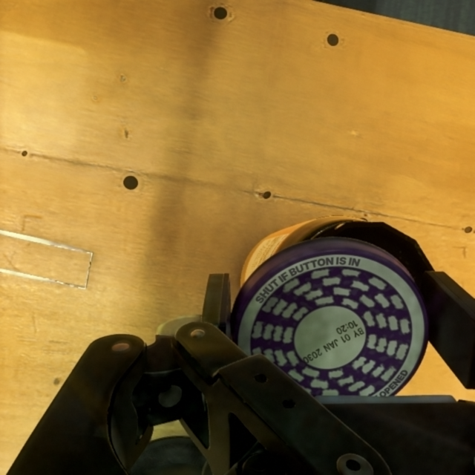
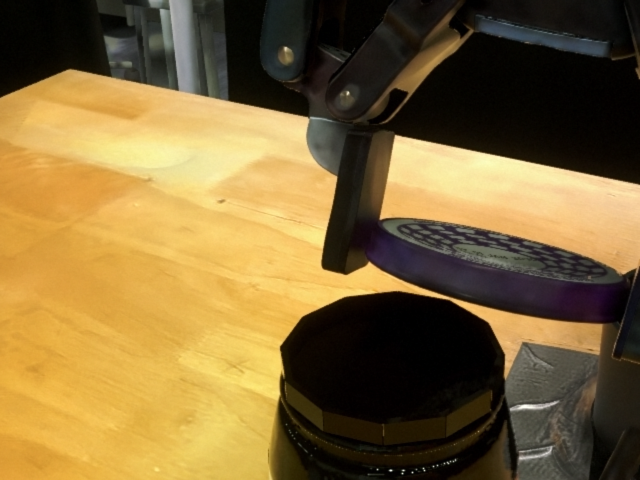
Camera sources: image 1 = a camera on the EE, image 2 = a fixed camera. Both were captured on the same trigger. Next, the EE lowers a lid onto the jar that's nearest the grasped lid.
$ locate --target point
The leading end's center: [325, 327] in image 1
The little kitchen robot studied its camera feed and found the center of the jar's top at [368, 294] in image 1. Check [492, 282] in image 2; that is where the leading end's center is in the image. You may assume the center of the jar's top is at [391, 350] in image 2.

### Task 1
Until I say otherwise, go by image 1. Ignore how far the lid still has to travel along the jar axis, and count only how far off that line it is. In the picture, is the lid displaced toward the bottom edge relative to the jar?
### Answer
Yes

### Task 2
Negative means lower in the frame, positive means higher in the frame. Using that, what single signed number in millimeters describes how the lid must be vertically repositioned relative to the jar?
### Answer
+15.5 mm

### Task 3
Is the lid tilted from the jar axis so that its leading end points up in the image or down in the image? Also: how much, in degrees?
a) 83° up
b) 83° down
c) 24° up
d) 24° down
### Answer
c

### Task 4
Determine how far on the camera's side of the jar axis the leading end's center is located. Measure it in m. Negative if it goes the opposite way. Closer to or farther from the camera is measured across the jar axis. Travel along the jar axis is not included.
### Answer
0.0212
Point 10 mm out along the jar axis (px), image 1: [378, 296]
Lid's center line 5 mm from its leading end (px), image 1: [328, 335]
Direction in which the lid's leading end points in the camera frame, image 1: [-0.02, -0.33, 0.94]
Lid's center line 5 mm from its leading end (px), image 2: [496, 263]
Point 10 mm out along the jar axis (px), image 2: [390, 320]
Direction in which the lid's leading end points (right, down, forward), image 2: [-0.20, 0.96, 0.17]
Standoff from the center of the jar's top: 0.0211 m
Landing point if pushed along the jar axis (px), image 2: [489, 349]
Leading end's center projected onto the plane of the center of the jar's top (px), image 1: [309, 320]

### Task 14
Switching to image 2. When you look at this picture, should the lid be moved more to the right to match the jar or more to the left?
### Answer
left

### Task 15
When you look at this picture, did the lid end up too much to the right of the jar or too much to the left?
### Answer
right

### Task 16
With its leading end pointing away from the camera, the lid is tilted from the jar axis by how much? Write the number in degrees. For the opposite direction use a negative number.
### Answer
-21
